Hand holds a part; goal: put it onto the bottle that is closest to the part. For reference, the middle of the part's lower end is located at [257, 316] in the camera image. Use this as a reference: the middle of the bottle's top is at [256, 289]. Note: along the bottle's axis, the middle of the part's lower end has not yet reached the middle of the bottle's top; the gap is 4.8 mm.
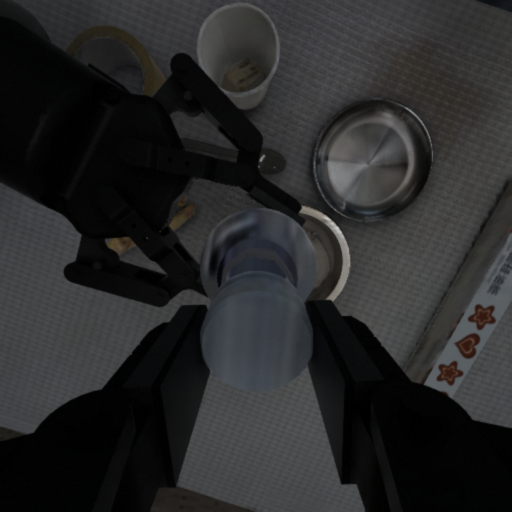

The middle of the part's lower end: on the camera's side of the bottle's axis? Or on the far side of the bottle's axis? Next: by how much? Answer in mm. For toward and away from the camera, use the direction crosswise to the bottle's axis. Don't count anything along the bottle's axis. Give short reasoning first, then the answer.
Leading end at [257, 316], bottle at [256, 289]
Gap along the axis ≈ 4.8 mm
Pushed straight on, it lands at [257, 310]
Its miss has a component of 21.6 px away from the camera
Scale that way ≈ 2.81 px/mm
Offset = 21.6 / 2.81 = 7.7 mm
=> Far side, 7.7 mm
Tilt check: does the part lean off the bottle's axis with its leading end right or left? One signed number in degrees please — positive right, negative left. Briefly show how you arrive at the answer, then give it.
Leading end at [257, 316]
10 mm back along its center line: [256, 333]
If it were straight, that would be at [256, 329]
The difference has a component of 1.0 px right
At about 3.46 px/mm, that's 1.0 / 3.46 = 0.3 mm
Its rear end leans asin(0.3 / 10) = 2° that way, so its leading end points left
=> -2
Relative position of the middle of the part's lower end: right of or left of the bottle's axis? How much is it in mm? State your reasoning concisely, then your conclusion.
Leading end at [257, 316], bottle at [256, 289]
Gap along the axis ≈ 4.8 mm
Pushed straight on, it lands at [257, 310]
Its miss has a component of 2.9 px right
Scale that way ≈ 2.93 px/mm
Offset = 2.9 / 2.93 = 1.0 mm
=> Right, 1.0 mm
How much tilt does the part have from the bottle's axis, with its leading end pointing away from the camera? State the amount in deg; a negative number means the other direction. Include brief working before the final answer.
If it were straight, the part would be seen about 22° from end-on
It's seen about 29° from end-on
Its rear end leans 29 - 22 = 7° away from the camera, so its leading end points towards the camera
=> -7
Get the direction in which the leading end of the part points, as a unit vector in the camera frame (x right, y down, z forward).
[0.01, -0.29, 0.96]
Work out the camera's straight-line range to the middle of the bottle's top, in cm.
9.1 cm
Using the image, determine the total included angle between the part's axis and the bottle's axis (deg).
8°
